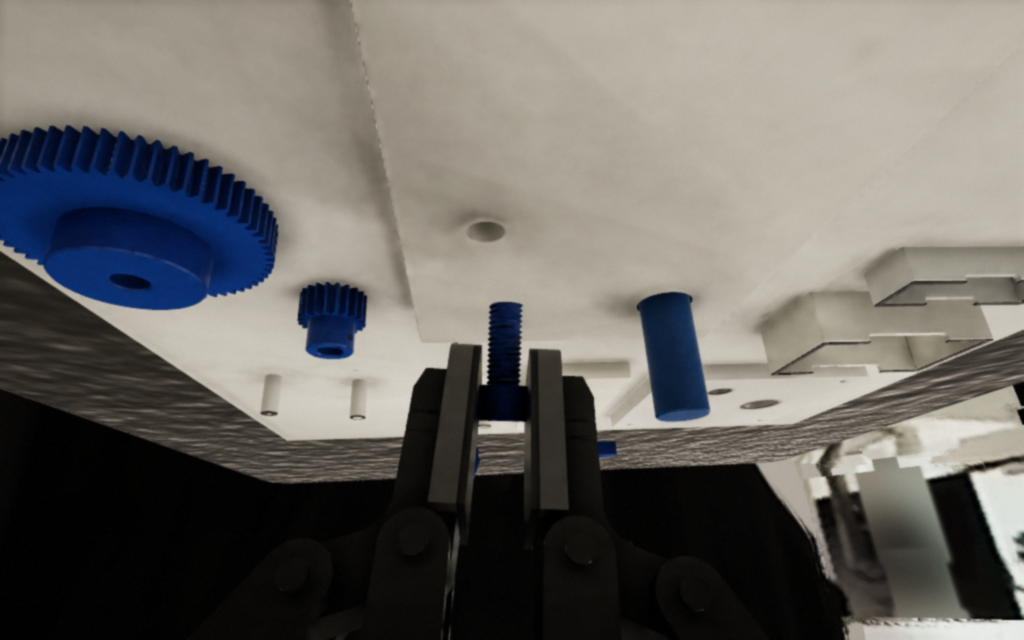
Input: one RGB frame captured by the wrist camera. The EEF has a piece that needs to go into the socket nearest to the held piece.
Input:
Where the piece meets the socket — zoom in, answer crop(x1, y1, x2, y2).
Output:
crop(360, 120, 630, 390)
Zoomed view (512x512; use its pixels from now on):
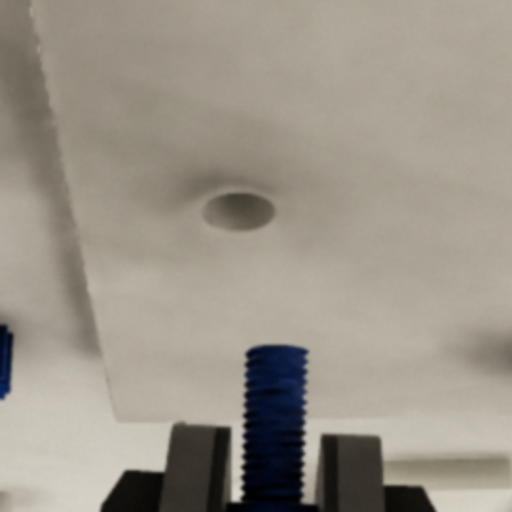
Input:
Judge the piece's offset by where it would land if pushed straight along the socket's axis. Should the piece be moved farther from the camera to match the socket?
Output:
No
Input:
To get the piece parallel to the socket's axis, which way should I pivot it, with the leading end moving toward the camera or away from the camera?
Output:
away
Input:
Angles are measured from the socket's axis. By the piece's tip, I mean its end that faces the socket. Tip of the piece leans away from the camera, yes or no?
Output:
No
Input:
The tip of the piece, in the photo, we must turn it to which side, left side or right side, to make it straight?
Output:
left
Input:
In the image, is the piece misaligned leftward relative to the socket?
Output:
No
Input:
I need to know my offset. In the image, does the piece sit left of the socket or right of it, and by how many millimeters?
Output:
Right of it, 4 mm
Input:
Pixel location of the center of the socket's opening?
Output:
(238, 214)
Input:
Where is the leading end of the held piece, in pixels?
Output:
(277, 350)
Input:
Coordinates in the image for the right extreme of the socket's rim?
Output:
(274, 213)
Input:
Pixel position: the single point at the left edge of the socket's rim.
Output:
(201, 215)
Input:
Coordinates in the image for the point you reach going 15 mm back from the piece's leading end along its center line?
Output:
(273, 473)
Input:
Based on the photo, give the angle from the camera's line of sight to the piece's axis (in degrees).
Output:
79 degrees
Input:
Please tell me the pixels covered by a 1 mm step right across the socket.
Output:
8.0
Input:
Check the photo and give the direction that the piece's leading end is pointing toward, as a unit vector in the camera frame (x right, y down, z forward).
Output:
[0.03, -0.98, 0.17]
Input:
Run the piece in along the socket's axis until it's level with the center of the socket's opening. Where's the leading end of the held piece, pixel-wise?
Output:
(271, 230)
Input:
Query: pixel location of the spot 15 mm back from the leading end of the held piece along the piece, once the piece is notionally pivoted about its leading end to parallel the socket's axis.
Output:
(282, 467)
